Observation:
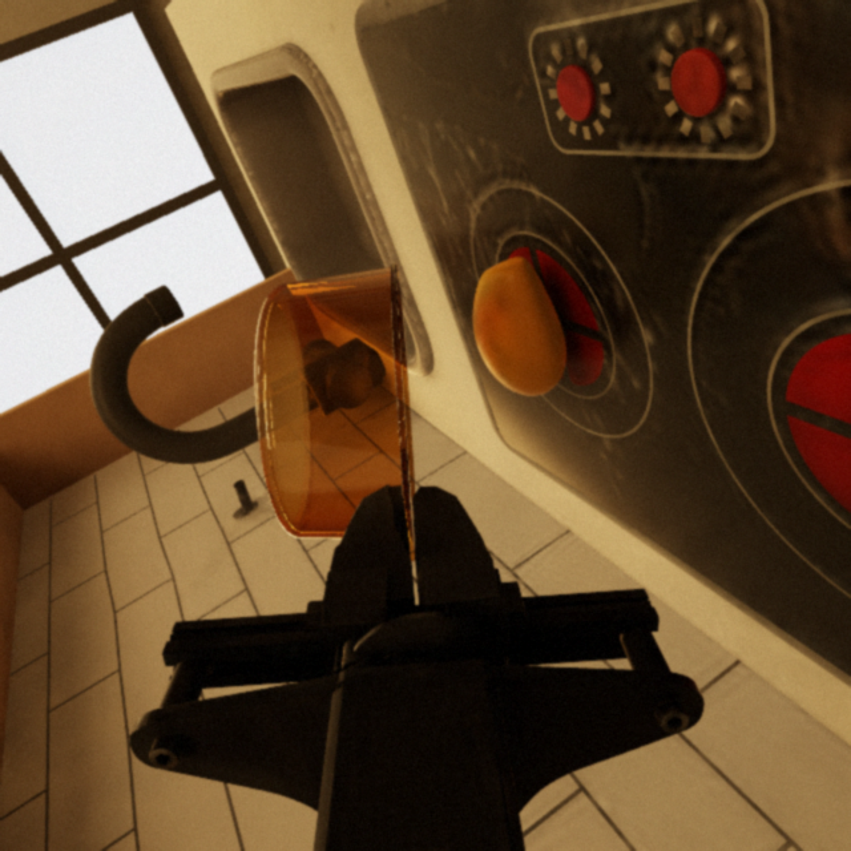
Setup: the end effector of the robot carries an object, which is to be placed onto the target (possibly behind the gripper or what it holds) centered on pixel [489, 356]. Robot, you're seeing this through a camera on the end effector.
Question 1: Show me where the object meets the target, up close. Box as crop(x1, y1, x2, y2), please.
crop(130, 170, 610, 650)
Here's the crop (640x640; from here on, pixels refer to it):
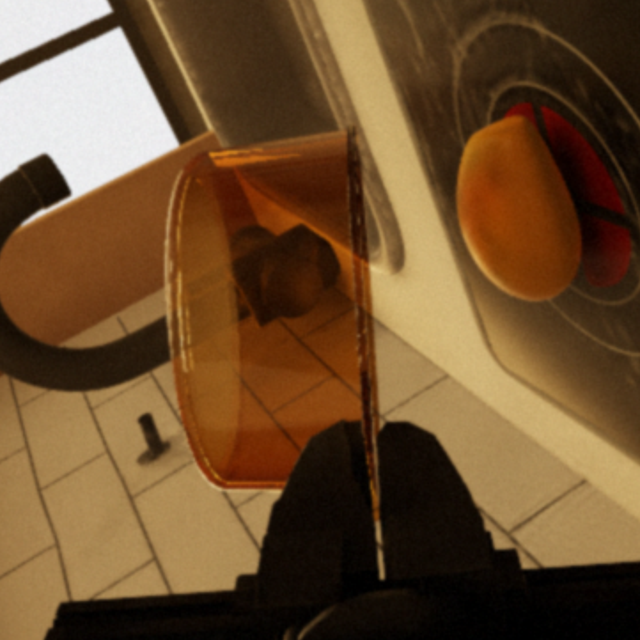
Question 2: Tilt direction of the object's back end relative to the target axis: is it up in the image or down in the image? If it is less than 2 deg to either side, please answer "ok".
up
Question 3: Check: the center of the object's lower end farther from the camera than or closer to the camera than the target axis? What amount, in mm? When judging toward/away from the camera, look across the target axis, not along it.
closer, 0.4 mm
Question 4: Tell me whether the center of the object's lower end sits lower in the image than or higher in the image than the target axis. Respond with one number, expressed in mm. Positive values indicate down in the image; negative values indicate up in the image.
-0.3
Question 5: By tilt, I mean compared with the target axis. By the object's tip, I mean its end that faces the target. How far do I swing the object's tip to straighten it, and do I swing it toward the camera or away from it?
15°, away from the camera
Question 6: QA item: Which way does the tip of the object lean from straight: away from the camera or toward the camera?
The tip leans 15° toward the camera.
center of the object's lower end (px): (369, 311)
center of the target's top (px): (478, 248)
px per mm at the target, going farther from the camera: 1.5
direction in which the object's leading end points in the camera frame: [1.00, -0.07, 0.00]
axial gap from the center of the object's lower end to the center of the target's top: 31.3 mm
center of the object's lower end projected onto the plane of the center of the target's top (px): (478, 247)
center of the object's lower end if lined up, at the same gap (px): (369, 312)
